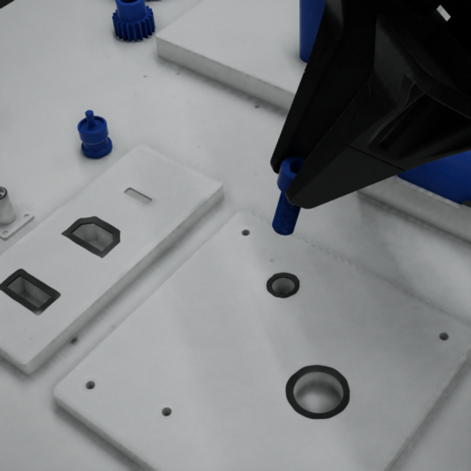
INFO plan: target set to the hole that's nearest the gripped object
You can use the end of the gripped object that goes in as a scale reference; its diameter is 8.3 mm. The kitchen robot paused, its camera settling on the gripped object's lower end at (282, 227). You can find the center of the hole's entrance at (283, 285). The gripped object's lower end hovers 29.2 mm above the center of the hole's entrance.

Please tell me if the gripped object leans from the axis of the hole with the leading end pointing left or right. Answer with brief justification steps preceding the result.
Leading end at (282, 227)
20 mm back along its center line: (294, 186)
If it were straight, that would be at (281, 187)
The difference has a component of 12.6 px right
At about 2.91 px/mm, that's 12.6 / 2.91 = 4.3 mm
Its rear end leans asin(4.3 / 20) = 12° that way, so its leading end points left
Answer: Left

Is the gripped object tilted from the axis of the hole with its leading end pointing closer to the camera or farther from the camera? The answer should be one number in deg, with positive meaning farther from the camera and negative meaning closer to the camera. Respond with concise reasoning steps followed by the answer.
If it were straight, the gripped object would be seen about 44° from end-on
It's seen about 47° from end-on
Its rear end leans 47 - 44 = 3° farther from the camera, so its leading end points closer to the camera
Answer: -3

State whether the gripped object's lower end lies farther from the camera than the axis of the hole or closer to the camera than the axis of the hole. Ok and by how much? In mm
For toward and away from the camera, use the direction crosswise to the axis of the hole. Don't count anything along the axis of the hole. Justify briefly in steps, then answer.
Leading end at (282, 227), hole at (283, 285)
Gap along the axis ≈ 29.2 mm
Pushed straight in, it lands at (284, 279)
Its miss has a component of 5.4 px farther from the camera
Scale that way ≈ 1.99 px/mm
Offset = 5.4 / 1.99 = 2.7 mm
Answer: 2.7 mm farther

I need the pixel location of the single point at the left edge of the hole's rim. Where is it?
(271, 285)

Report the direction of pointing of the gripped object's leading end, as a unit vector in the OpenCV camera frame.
[-0.16, 0.70, 0.69]

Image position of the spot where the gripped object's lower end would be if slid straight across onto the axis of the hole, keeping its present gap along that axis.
(281, 233)
